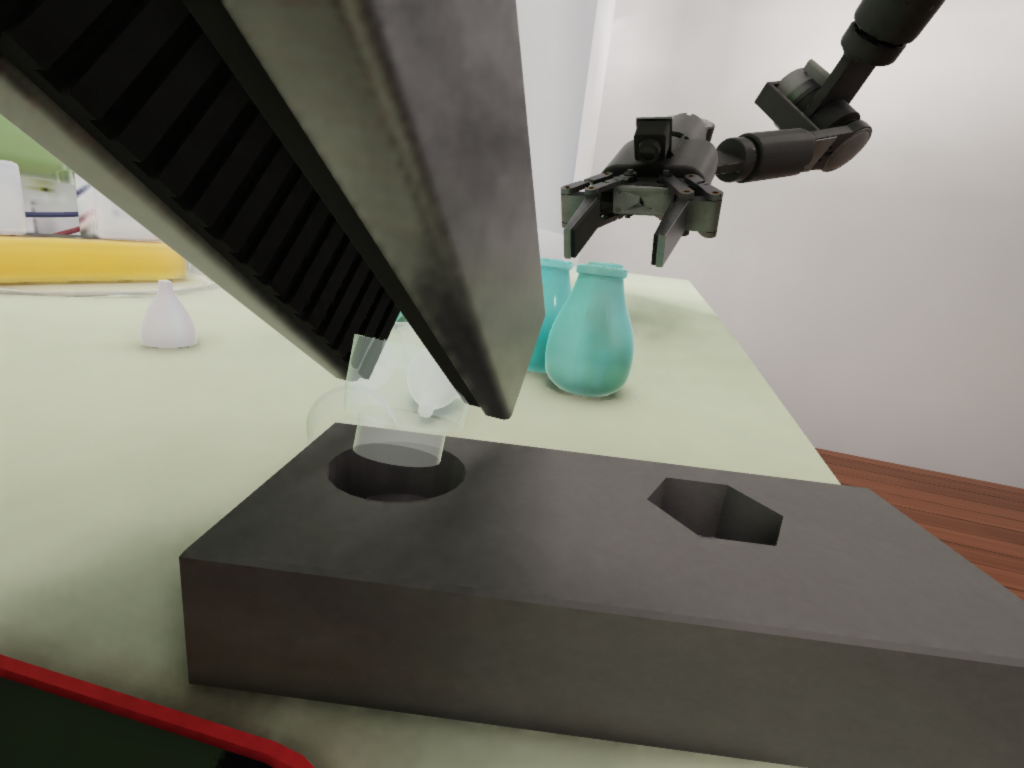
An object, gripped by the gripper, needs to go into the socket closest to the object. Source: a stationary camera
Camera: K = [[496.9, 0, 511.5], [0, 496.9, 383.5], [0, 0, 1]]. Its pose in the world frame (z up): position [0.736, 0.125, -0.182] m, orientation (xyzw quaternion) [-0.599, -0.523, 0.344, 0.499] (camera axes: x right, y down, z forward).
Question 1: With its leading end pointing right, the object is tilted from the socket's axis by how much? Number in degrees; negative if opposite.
-8

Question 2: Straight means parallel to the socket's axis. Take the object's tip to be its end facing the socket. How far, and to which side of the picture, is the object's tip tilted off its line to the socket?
8° to the left
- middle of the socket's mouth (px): [398, 468]

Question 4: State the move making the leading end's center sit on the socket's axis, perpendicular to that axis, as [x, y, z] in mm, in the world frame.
[-0.1, 0.3, 0.0]
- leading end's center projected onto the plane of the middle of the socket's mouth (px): [396, 468]

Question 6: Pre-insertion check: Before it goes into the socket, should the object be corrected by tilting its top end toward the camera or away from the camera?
Its top end should be tilted 11° toward the camera.

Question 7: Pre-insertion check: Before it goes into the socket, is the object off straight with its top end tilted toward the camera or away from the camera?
Its top end is tilted 11° away from the camera.
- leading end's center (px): [397, 454]

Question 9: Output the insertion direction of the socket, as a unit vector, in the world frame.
[0.00, 0.00, -1.00]
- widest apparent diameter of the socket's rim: 140 px
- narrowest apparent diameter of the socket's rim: 61 px

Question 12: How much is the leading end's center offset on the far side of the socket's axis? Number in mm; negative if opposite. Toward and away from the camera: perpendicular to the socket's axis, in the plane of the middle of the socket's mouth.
-0.1
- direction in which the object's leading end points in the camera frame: [-0.20, 0.98, 0.05]
